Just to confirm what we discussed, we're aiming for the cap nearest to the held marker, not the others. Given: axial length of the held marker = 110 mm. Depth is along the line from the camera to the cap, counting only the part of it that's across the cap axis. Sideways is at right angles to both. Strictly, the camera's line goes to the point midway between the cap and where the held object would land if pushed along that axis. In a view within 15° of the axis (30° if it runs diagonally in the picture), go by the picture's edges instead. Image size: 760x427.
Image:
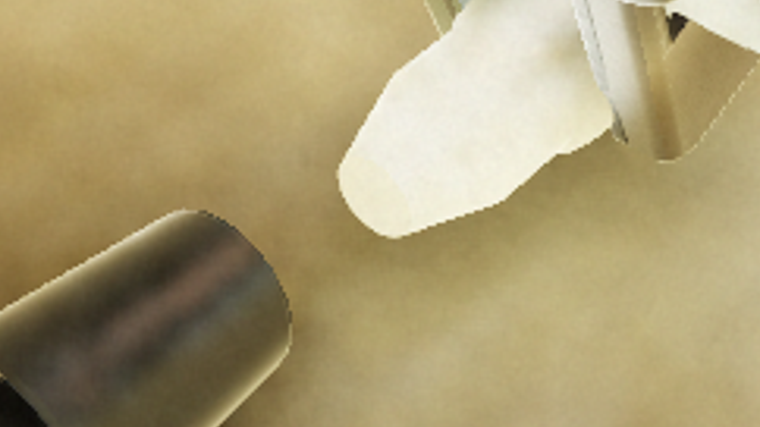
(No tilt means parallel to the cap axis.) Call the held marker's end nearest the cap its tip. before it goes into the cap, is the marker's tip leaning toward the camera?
no

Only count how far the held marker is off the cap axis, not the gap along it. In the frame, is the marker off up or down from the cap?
down

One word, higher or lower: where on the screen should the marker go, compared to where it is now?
higher

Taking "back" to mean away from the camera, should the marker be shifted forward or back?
back

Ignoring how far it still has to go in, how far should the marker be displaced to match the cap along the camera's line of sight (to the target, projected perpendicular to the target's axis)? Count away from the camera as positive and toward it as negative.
+3.4 mm
